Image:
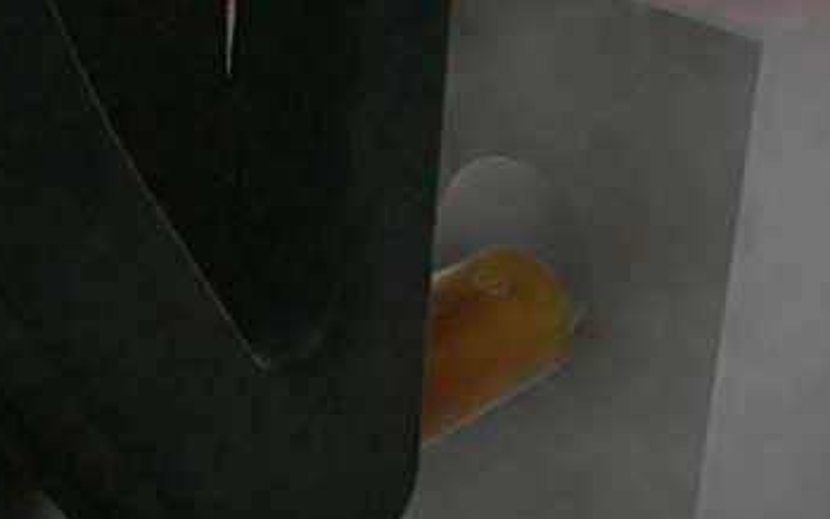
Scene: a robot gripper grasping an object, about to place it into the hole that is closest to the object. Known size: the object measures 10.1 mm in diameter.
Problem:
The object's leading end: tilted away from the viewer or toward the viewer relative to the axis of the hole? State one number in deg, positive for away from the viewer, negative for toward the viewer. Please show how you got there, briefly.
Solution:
Leading end at [530, 305]
10 mm back along its center line: [439, 353]
If it were straight, that would be at [437, 345]
The difference has a component of 1.7 px away from the viewer
At about 9.96 px/mm, that's 1.7 / 9.96 = 0.2 mm
Its rear end leans asin(0.2 / 10) = 1° that way, so its leading end points toward the viewer
Answer: -1

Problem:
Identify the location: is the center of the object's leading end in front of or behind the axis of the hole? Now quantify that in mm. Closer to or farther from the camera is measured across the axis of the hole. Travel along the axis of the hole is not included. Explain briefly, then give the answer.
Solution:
Leading end at [530, 305], hole at [512, 253]
Gap along the axis ≈ 1.9 mm
Pushed straight in, it lands at [546, 298]
Its miss has a component of 14.3 px toward the viewer
Scale that way ≈ 9.86 px/mm
Offset = 14.3 / 9.86 = 1.5 mm
Answer: in front, 1.5 mm

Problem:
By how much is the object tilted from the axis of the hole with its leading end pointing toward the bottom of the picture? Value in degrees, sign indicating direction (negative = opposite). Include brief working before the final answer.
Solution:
Leading end at [530, 305]
10 mm back along its center line: [439, 353]
If it were straight, that would be at [437, 345]
The difference has a component of 7.8 px toward the bottom of the picture
At about 14.47 px/mm, that's 7.8 / 14.47 = 0.5 mm
Its rear end leans asin(0.5 / 10) = 3° that way, so its leading end points toward the top of the picture
Answer: -3
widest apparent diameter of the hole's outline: 199 px
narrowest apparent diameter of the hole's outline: 143 px
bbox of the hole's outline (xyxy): [437, 156, 590, 349]
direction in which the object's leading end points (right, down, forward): [0.61, -0.32, 0.72]
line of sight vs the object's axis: 45 degrees
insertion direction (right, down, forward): [0.62, -0.26, 0.74]
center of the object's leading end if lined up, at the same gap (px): [495, 260]
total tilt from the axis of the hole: 3 degrees
